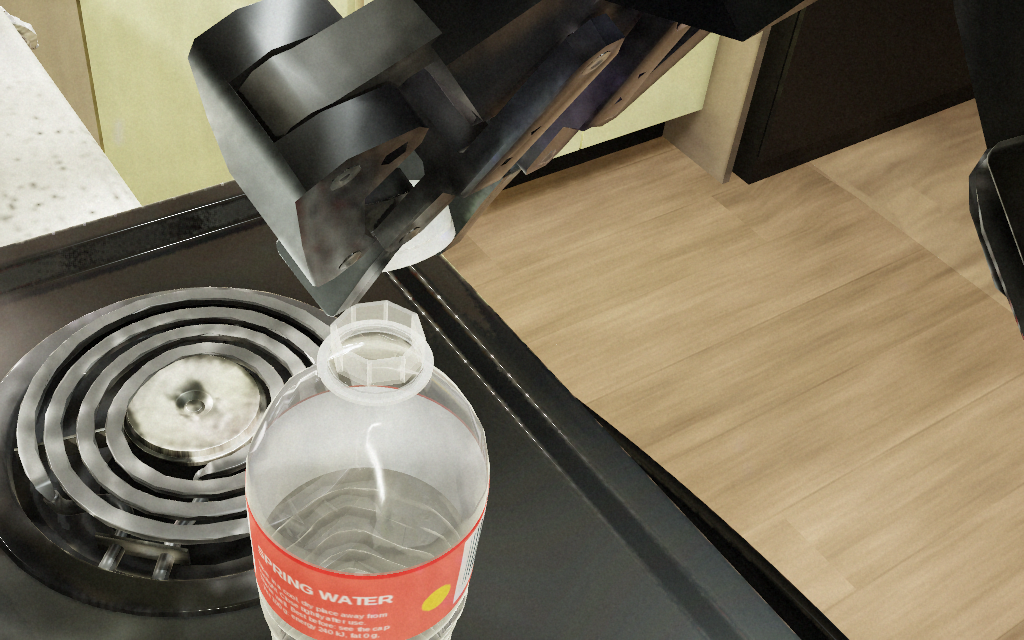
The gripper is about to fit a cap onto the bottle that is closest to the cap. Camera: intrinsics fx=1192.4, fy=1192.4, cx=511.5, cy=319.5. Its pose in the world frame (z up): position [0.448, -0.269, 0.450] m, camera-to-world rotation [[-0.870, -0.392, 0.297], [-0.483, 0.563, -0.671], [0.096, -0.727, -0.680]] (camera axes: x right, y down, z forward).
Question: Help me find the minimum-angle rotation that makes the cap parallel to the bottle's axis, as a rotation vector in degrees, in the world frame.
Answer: [-6, -25, 0]

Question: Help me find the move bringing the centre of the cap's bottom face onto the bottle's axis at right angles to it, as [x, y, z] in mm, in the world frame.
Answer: [3.2, 1.6, 0.0]

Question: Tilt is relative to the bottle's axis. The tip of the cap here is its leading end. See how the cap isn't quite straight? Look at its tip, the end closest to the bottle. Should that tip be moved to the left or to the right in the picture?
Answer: Left

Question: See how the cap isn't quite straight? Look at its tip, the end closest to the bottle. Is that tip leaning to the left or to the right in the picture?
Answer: Right

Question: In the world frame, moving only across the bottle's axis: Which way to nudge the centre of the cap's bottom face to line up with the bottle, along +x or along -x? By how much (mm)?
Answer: +x, 3.2 mm

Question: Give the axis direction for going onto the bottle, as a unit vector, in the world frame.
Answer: [0.00, 0.00, -1.00]

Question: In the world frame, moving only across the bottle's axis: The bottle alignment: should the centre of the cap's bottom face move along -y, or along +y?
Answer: +y

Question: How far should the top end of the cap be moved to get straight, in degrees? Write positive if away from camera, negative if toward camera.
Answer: -19.6°

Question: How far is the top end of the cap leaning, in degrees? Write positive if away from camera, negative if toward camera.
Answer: +19.6°
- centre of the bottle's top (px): (378, 331)
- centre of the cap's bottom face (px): (396, 248)
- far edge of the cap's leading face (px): (403, 225)
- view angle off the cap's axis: 70.6°
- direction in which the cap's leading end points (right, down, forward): [0.24, 0.88, 0.41]
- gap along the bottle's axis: 26.5 mm
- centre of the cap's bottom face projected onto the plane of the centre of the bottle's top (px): (393, 332)
